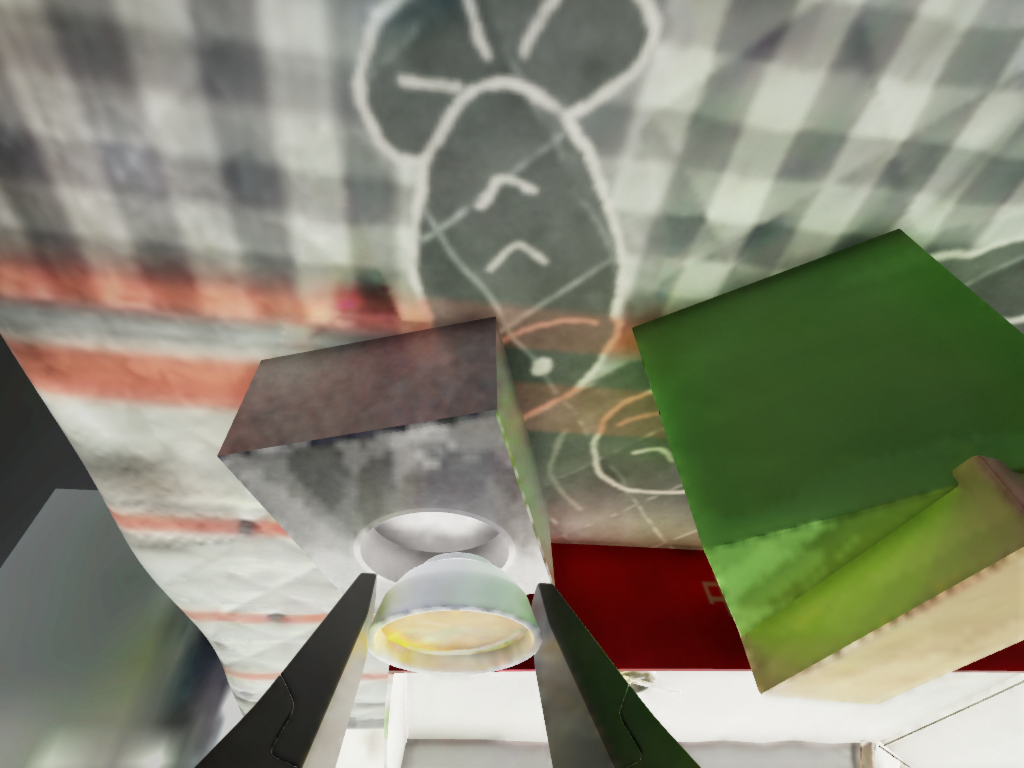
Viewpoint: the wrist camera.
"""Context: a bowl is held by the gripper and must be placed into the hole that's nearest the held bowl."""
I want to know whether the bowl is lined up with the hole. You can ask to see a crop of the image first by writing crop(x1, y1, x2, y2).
crop(260, 360, 630, 730)
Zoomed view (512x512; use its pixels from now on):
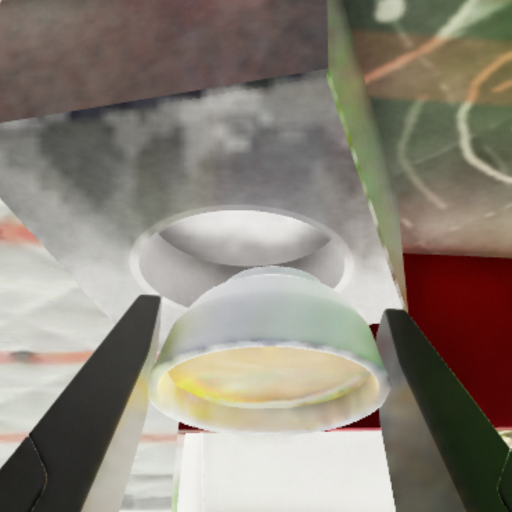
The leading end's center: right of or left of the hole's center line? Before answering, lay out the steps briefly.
Leading end at (273, 290), hole at (242, 268)
Gap along the axis ≈ 3.3 mm
Pushed straight in, it lands at (274, 274)
Its miss has a component of 31.8 px right
Scale that way ≈ 5.28 px/mm
Offset = 31.8 / 5.28 = 6.0 mm
=> right
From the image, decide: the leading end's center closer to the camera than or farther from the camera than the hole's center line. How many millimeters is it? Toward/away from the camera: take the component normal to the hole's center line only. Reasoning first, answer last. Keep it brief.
Leading end at (273, 290), hole at (242, 268)
Gap along the axis ≈ 3.3 mm
Pushed straight in, it lands at (274, 274)
Its miss has a component of 5.4 px farther from the camera
Scale that way ≈ 2.7 px/mm
Offset = 5.4 / 2.7 = 2.0 mm
=> 2.0 mm farther
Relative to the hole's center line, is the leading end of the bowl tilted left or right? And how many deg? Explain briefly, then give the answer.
Leading end at (273, 290)
10 mm back along its center line: (271, 342)
If it were straight, that would be at (271, 342)
The difference has a component of 0.1 px left
At about 5.6 px/mm, that's 0.1 / 5.6 = 0.0 mm
Its back end leans asin(0.0 / 10) = 0° that way
=> 0°
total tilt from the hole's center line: 1°
